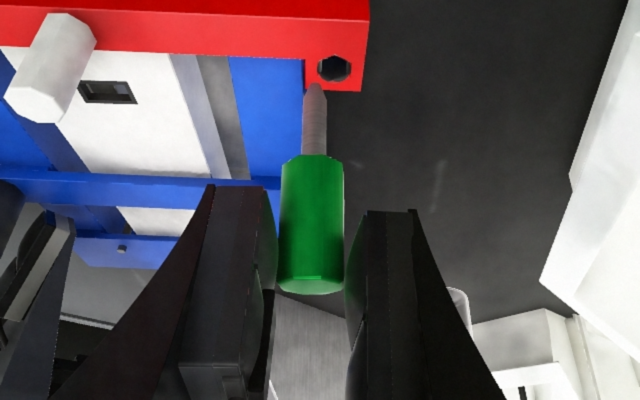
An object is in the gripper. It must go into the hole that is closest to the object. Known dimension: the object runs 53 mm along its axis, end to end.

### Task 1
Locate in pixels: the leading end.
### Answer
(315, 84)

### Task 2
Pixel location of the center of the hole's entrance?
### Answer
(334, 69)

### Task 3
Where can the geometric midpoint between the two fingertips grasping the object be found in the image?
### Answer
(313, 221)

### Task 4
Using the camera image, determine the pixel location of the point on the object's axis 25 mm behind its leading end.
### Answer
(313, 170)

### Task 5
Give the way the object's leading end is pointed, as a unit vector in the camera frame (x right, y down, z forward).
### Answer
[0.01, -0.91, 0.41]

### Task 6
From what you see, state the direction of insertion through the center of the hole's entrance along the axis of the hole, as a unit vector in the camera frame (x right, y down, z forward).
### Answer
[0.04, -0.85, 0.52]

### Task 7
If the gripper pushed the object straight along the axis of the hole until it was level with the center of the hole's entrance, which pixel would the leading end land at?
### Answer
(316, 60)

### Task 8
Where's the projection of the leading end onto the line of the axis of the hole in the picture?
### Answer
(333, 93)

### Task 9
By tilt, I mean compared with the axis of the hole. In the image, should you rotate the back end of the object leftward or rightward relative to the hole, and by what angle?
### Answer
Leftward, 1.8°

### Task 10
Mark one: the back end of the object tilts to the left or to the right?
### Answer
right

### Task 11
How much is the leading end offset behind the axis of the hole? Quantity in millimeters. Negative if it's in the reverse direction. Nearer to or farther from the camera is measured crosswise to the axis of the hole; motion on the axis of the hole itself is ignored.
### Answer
-3

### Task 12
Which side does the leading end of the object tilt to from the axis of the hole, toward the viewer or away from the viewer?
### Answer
toward
